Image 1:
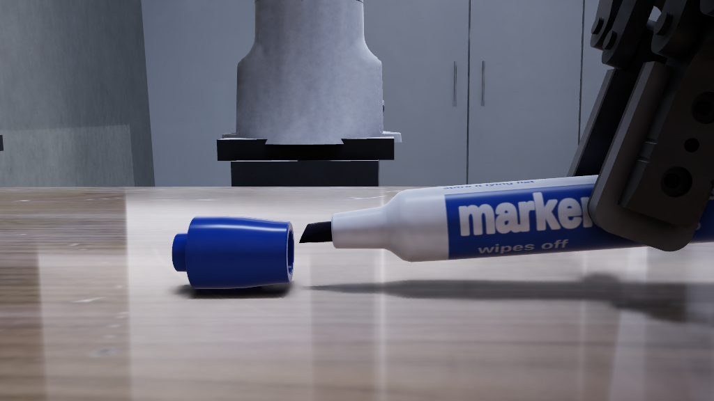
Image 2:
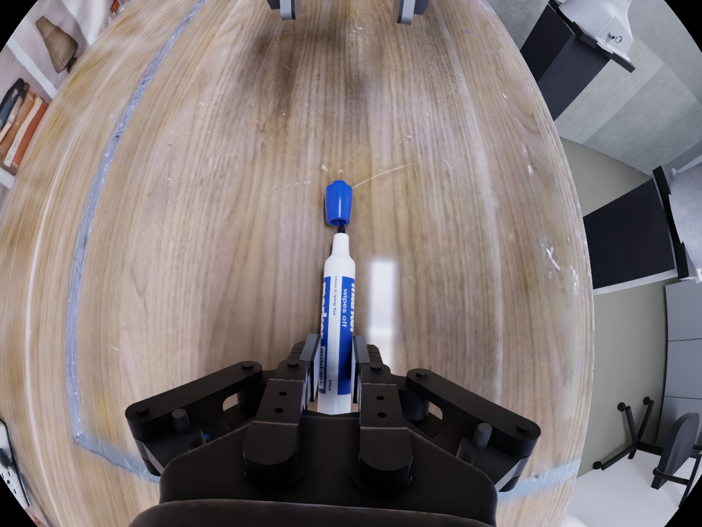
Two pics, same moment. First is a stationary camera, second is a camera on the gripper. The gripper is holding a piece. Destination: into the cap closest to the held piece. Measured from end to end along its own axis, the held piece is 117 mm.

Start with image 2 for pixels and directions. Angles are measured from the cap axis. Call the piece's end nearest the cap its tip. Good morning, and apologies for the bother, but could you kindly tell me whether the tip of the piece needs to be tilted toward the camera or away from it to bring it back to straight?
Toward
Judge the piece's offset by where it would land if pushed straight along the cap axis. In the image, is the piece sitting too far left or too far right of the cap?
Right
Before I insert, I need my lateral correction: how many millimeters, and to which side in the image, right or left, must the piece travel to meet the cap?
1.8 mm, left
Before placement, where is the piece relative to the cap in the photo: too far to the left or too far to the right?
It's too far to the right.
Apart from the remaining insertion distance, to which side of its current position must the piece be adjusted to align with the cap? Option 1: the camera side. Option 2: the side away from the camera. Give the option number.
2
